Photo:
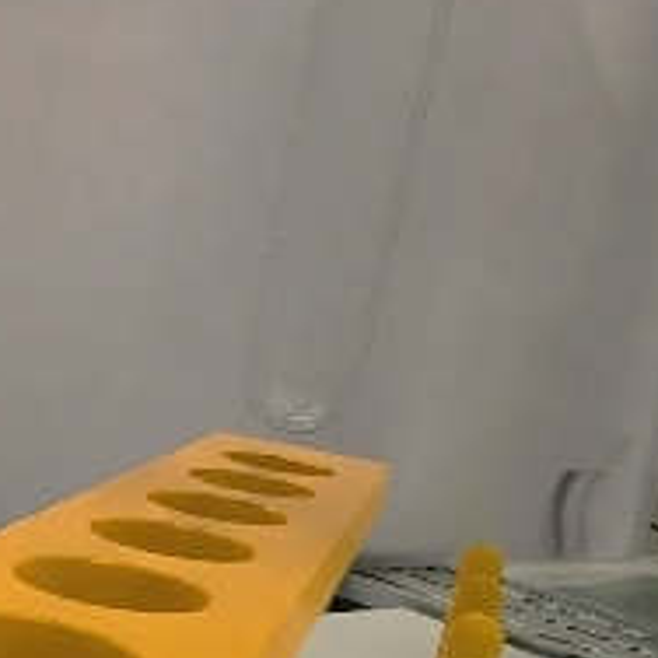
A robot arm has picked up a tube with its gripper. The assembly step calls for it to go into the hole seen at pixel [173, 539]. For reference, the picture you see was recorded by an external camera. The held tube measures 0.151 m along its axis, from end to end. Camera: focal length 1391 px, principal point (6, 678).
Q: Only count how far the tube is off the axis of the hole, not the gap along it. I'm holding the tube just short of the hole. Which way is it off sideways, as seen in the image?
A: Right.

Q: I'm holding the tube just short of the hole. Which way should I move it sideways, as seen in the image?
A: Left.

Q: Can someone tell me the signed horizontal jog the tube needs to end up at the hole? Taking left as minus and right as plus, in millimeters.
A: -11.6 mm
